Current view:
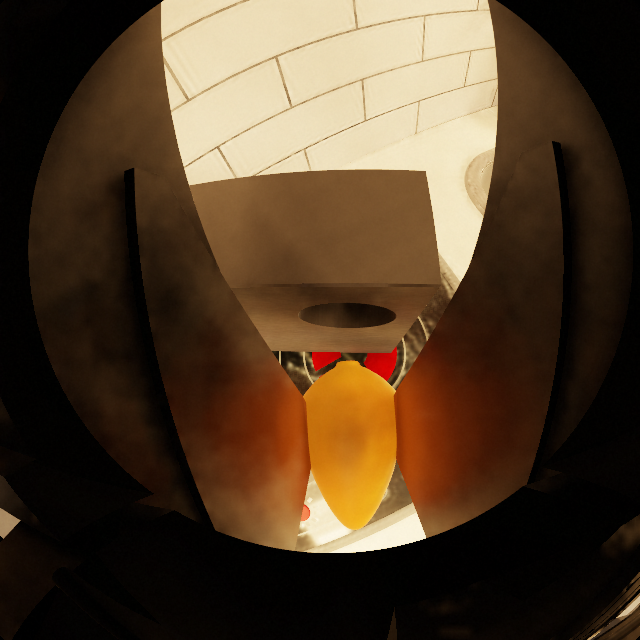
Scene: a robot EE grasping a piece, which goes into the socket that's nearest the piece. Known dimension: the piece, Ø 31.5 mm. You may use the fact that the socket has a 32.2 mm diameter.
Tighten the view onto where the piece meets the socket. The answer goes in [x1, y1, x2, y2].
[220, 240, 580, 600]
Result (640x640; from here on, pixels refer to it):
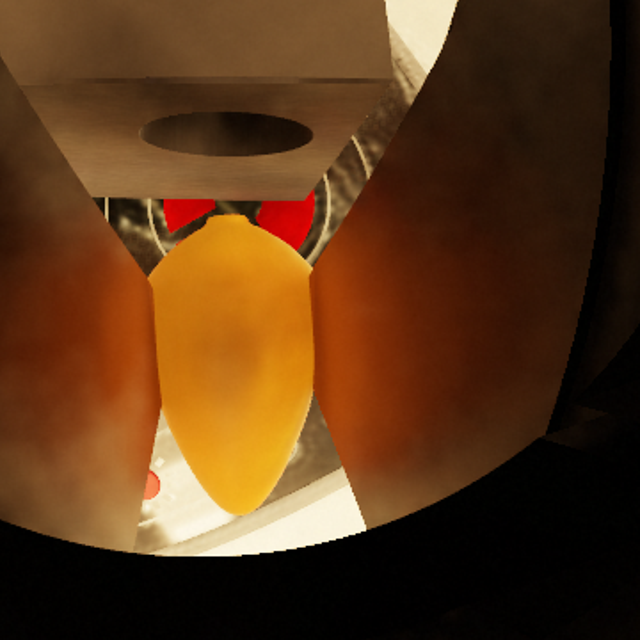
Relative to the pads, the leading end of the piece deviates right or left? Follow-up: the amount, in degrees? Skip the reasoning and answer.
0°
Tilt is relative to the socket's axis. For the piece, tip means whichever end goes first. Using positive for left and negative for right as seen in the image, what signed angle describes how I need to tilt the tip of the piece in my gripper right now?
-5°
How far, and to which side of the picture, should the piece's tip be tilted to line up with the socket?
5° to the right
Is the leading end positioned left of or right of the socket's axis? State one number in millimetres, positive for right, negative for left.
0.3
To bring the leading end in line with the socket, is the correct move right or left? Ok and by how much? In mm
left, 0.3 mm
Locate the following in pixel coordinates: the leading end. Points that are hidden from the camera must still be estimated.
(226, 215)
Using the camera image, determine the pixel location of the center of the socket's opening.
(226, 137)
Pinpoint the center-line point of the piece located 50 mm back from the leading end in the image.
(241, 480)
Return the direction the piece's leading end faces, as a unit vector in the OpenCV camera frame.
[-0.05, -0.97, 0.25]
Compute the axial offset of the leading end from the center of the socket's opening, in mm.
14.2 mm
